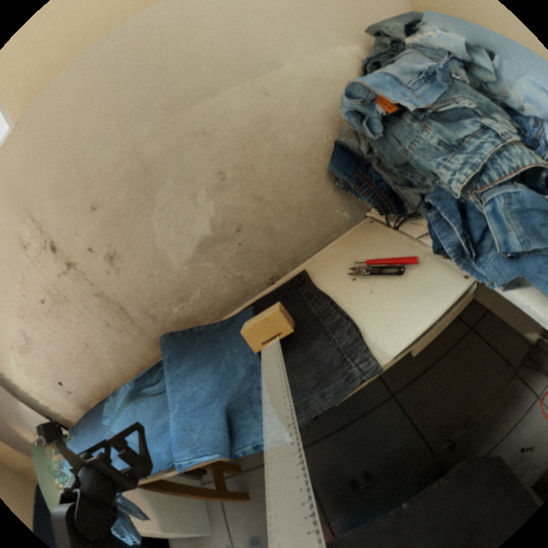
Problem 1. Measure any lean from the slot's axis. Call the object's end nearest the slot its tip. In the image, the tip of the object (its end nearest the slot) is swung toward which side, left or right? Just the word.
left

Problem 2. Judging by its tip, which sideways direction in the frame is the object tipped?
Left

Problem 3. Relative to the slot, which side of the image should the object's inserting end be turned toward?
Right

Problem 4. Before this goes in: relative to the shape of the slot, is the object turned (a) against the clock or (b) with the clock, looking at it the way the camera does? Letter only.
a

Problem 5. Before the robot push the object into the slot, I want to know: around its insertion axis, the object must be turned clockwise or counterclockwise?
Clockwise

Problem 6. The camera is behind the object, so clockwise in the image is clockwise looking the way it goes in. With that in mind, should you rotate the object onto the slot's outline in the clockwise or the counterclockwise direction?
Rotate it in the clockwise direction.

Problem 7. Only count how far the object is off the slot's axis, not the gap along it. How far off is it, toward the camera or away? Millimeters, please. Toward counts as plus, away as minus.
-6.6 mm
